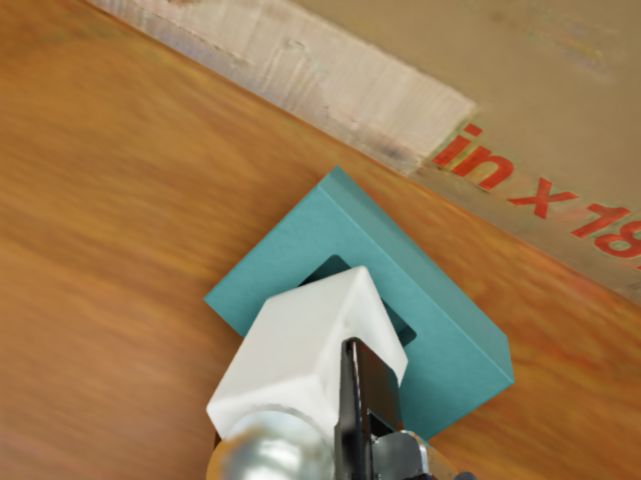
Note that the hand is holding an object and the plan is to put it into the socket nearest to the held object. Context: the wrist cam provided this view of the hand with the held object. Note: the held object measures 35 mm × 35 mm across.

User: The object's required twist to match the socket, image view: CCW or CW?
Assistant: CCW

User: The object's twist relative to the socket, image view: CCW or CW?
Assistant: CW

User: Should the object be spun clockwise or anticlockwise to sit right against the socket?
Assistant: anticlockwise

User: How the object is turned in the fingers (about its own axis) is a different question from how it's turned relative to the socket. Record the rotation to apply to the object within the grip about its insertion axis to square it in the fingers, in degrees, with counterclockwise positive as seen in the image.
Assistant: +7°

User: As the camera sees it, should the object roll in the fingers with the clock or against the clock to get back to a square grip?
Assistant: against the clock

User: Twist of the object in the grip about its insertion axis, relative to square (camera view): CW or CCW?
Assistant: CW
